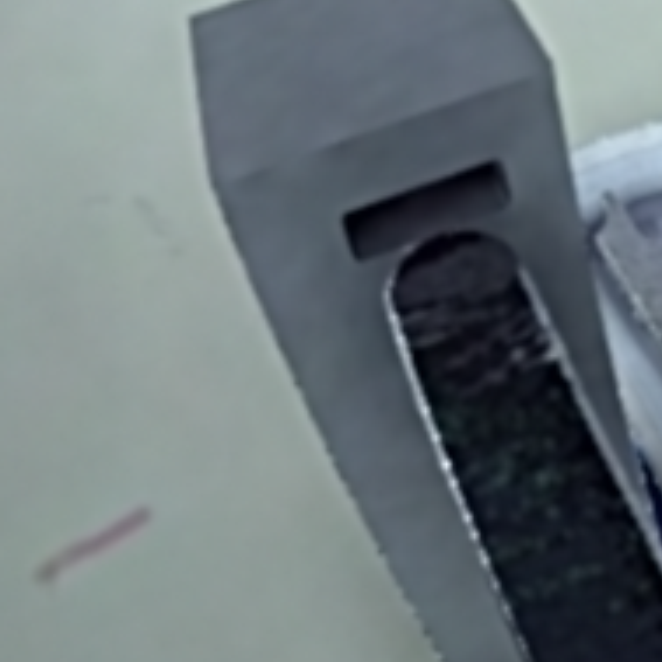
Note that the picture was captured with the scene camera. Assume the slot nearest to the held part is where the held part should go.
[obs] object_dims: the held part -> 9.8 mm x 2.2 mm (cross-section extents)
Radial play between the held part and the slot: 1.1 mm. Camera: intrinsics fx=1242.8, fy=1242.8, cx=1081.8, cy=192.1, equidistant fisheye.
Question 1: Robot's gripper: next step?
Swing the held part's back end 3° towards the camera, pivoting on its leading end. Roll it 2° clockwise, as seen from its back end. Shift the held part 2.4 mm towards the camera. Then push it straight in.
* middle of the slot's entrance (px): (427, 210)
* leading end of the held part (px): (437, 244)
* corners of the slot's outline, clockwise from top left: (337, 215), (502, 155), (514, 206), (355, 265)
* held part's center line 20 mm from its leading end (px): (526, 460)
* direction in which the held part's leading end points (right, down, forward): [-0.59, -0.59, 0.55]
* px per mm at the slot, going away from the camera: 11.9
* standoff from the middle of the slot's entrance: 0.7 mm
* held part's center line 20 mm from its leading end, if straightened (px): (528, 444)
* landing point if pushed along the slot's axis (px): (435, 238)
